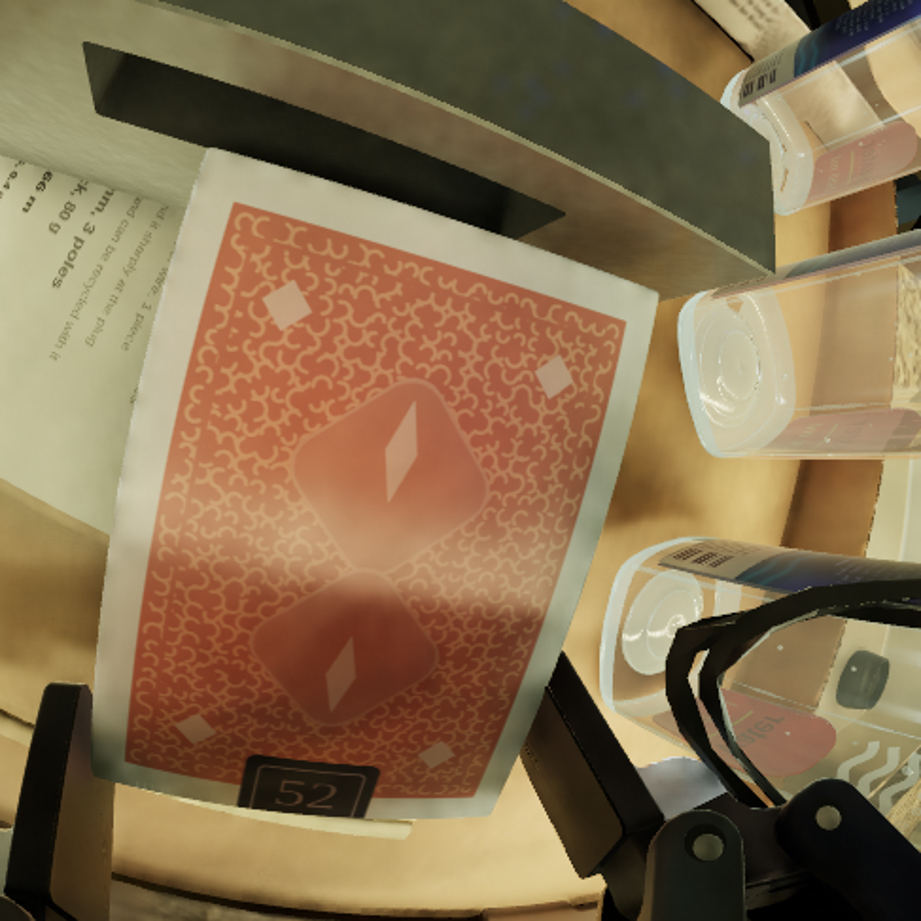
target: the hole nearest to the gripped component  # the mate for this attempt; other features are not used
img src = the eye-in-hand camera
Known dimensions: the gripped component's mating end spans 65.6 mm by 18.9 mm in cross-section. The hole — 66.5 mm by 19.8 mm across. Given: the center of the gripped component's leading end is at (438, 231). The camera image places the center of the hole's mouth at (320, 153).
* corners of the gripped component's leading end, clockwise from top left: (206, 143), (662, 291), (595, 297), (217, 180)
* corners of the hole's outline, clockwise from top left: (80, 38), (569, 213), (496, 248), (96, 114)
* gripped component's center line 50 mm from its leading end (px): (351, 570)
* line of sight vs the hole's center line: 63°
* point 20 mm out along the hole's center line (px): (279, 294)
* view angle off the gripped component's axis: 77°
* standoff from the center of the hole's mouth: 0.004 m
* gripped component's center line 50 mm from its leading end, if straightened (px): (363, 590)
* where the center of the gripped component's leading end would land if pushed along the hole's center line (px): (444, 203)

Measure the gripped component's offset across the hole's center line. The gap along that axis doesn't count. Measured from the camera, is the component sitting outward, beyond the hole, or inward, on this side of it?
Outward

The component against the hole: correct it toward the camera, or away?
toward the camera

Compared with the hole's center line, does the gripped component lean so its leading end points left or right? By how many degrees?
right, 1°

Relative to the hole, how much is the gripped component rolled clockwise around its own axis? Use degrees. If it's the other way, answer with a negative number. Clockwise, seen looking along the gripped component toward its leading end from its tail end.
-6

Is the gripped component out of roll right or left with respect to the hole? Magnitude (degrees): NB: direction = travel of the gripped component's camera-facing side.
left, 6°

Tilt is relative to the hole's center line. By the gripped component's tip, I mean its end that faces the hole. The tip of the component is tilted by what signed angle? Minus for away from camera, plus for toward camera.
+9°
